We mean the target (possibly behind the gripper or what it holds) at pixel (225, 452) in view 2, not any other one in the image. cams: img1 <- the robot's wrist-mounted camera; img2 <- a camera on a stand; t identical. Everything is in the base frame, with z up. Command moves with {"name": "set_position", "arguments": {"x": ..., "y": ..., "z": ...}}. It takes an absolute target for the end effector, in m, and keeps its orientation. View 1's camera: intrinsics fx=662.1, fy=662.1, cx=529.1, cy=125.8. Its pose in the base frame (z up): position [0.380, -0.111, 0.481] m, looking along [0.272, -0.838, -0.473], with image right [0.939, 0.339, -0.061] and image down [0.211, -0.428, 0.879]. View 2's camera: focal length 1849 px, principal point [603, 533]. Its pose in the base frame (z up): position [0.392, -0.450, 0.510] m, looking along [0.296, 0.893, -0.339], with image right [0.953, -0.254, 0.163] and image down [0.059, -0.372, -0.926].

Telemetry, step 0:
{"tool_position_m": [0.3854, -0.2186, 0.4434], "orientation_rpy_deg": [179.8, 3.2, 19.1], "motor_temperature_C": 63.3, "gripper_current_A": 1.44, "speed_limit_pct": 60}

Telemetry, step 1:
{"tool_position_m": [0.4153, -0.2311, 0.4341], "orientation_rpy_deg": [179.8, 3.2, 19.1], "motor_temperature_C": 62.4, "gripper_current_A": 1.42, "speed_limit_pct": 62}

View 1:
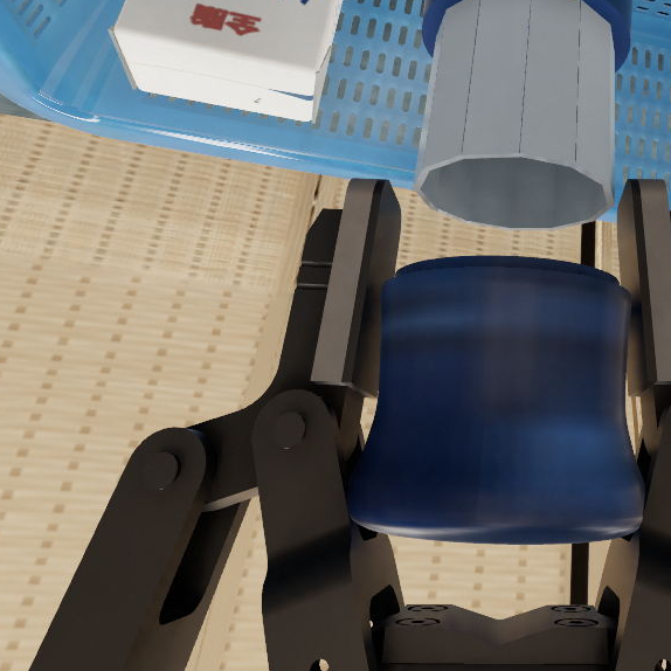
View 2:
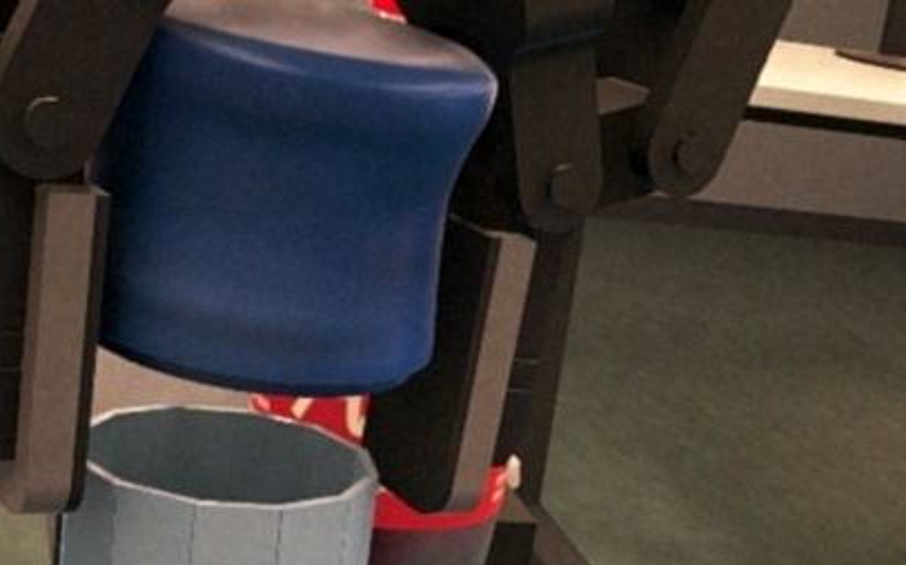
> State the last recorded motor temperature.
62.4 C

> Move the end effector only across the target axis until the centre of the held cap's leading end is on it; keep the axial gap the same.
{"name": "set_position", "arguments": {"x": 0.4145, "y": -0.2285, "z": 0.4341}}

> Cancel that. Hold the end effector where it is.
{"name": "set_position", "arguments": {"x": 0.4153, "y": -0.2311, "z": 0.4341}}

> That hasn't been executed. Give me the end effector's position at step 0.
[0.3854, -0.2186, 0.4434]
